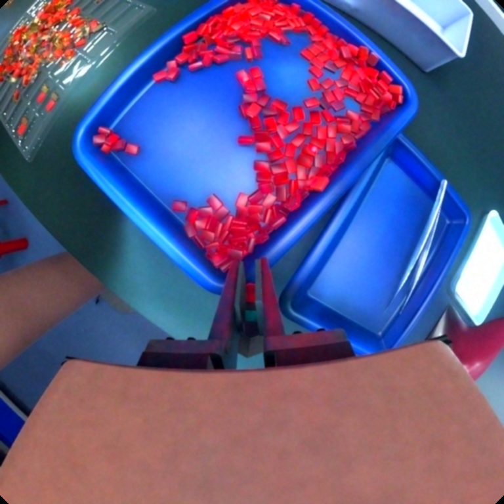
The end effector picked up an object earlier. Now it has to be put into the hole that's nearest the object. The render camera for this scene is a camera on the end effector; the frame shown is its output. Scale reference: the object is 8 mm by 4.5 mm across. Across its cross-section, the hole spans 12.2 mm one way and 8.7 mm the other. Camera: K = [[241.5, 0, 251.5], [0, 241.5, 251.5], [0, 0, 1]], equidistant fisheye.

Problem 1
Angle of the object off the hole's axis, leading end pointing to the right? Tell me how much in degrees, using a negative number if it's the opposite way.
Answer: +2
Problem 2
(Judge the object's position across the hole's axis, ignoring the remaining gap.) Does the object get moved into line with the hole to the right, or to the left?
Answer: right
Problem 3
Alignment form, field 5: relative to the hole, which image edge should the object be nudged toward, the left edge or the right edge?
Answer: Right edge
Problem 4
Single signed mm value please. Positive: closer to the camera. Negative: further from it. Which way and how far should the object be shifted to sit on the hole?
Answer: 5
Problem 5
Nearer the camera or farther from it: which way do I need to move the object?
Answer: Nearer the camera.
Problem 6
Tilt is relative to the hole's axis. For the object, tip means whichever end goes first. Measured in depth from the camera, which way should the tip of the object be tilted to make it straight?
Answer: Away from the camera
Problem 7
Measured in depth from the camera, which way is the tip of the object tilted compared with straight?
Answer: Toward the camera
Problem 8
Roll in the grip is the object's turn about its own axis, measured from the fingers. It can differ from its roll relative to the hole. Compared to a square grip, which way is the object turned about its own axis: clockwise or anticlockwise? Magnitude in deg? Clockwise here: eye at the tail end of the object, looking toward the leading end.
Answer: Hard to tell from this view: somewhere between 5 deg clockwise and 23 deg anticlockwise. I'd look again from closer, or from another side.
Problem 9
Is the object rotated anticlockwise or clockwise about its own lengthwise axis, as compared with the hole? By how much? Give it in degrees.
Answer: Hard to tell from this view: probably between 25 deg clockwise and 3 deg anticlockwise. I'd look again from closer, or from another side.
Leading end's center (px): (251, 300)
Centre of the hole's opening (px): (250, 315)
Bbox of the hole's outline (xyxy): [241, 310, 260, 320]
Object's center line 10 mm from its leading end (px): (252, 286)
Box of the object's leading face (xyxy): [244, 298, 257, 302]
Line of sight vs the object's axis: 60 deg
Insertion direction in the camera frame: [-0.11, 0.88, 0.47]
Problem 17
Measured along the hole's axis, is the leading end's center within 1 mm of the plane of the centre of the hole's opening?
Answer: No
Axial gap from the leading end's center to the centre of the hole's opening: 0.8 cm
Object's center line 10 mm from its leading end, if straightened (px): (253, 288)
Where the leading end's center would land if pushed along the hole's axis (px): (249, 310)
